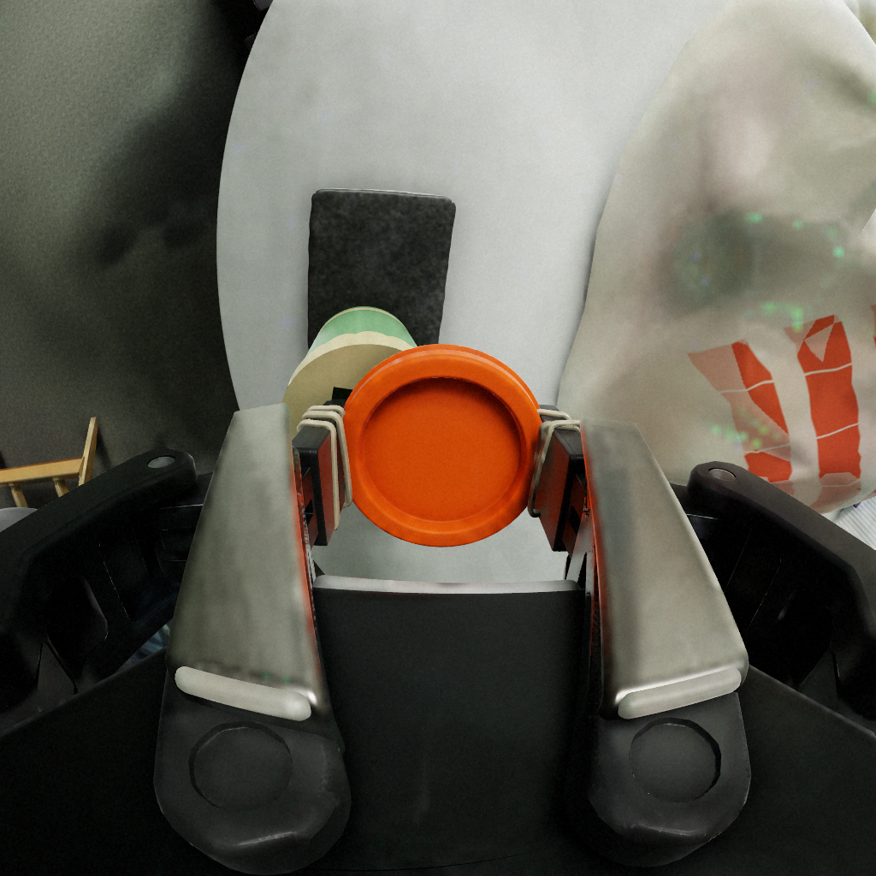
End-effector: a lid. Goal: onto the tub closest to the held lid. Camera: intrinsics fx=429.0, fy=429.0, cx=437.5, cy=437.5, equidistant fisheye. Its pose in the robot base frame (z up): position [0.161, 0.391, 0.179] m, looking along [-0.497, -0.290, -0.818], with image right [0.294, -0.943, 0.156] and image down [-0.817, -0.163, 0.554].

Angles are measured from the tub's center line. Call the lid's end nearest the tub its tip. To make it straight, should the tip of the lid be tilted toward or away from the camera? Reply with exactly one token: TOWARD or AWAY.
TOWARD
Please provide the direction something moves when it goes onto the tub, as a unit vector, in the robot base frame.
[0.00, 0.00, -1.00]
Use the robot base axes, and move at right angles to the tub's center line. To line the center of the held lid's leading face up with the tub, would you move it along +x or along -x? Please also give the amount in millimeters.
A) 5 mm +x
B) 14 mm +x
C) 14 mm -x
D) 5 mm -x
D
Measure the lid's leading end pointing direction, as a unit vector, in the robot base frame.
[-0.17, -0.22, -0.96]
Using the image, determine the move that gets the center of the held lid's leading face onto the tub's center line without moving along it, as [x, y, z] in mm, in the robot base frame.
[-4.8, 17.7, 0.0]
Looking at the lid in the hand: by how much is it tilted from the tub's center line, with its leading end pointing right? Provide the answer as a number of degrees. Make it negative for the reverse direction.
8
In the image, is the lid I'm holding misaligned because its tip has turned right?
Yes
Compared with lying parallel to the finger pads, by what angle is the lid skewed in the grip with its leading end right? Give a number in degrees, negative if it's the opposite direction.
1
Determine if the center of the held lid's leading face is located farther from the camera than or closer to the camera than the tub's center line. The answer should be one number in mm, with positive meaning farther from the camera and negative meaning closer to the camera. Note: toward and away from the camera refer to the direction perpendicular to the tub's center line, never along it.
2
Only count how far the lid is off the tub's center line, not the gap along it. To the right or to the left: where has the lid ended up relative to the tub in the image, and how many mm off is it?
To the right, 18 mm
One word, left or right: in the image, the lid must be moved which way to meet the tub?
left
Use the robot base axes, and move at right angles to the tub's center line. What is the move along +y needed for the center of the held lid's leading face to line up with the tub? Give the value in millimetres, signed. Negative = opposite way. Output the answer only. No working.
18
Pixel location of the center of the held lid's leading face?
[441, 448]
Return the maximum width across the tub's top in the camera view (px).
172 px
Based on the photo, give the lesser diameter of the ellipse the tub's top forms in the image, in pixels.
147 px
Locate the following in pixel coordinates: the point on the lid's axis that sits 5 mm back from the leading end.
[441, 457]
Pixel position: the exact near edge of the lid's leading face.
[432, 344]
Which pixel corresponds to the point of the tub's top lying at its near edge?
[349, 345]
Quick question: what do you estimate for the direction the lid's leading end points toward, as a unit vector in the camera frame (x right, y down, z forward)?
[0.01, -0.36, 0.93]
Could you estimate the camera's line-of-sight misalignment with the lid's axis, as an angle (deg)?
22°
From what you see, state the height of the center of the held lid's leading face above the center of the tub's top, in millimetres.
12 mm
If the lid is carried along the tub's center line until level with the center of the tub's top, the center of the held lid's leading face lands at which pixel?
[434, 422]
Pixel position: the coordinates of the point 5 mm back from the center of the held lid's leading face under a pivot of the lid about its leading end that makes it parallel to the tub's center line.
[445, 461]
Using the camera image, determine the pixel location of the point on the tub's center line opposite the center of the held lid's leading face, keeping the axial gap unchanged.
[366, 453]
